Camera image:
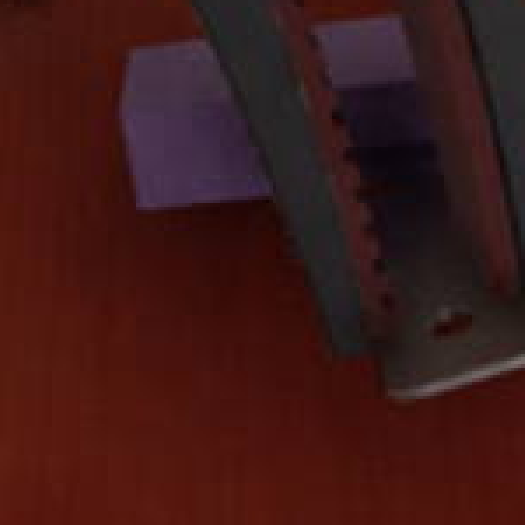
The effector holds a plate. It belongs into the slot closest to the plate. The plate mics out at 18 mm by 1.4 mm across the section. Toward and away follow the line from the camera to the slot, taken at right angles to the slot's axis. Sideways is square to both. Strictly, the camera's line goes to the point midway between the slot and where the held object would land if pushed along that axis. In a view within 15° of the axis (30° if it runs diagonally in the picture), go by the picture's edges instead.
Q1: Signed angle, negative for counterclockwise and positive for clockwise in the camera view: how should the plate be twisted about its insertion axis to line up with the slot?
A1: 12.1°
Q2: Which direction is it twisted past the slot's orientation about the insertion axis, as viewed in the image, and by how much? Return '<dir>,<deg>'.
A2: counterclockwise,12.1
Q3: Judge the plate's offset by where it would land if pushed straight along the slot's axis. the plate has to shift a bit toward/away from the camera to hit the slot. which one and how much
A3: toward, 5 mm
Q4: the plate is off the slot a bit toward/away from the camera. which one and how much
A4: away, 5 mm
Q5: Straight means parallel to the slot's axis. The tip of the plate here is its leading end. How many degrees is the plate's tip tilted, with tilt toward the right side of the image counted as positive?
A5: -3.3°
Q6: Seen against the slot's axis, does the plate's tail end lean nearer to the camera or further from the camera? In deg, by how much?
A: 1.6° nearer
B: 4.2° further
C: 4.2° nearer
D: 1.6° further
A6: C
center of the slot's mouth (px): [375, 155]
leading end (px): [389, 193]
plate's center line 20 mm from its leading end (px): [419, 254]
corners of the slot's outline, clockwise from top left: [306, 153], [441, 139], [442, 157], [308, 171]
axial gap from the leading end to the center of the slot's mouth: 0.2 cm
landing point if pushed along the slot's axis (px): [387, 187]
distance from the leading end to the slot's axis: 0.5 cm
